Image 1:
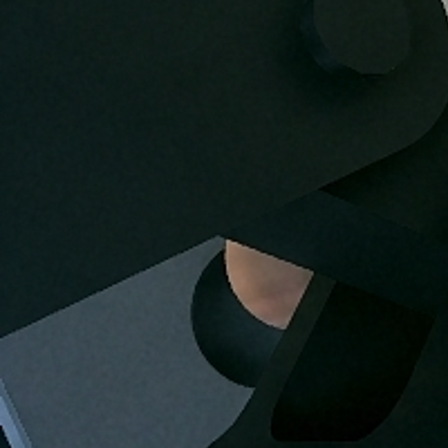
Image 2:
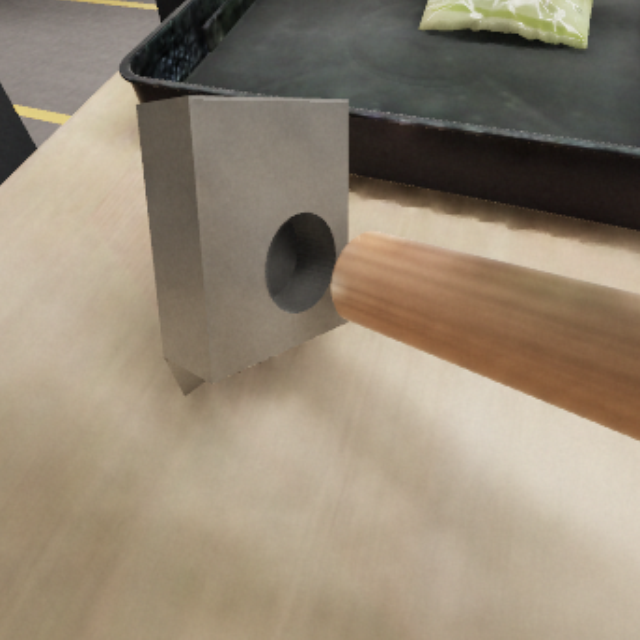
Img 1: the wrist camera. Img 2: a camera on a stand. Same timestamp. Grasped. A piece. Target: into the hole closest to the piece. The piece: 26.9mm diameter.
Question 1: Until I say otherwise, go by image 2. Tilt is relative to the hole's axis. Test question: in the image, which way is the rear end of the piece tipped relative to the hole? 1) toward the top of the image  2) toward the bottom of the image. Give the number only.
2

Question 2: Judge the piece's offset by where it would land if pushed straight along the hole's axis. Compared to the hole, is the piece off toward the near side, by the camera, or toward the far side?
Toward the far side, 9 mm.
